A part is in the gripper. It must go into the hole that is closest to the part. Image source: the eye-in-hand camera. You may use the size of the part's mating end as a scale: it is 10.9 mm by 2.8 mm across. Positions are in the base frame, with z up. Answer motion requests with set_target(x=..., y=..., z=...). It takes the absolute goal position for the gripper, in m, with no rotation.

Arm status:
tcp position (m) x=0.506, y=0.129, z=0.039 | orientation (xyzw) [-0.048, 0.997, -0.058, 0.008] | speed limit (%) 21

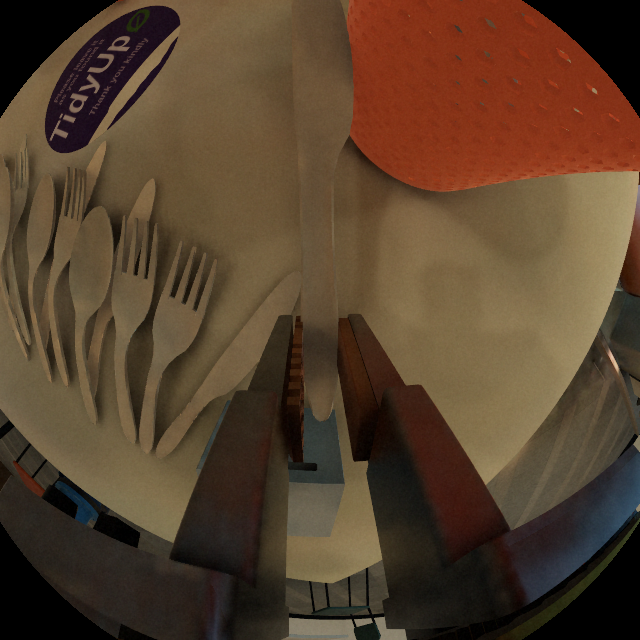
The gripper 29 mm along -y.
set_target(x=0.506, y=0.100, z=0.039)
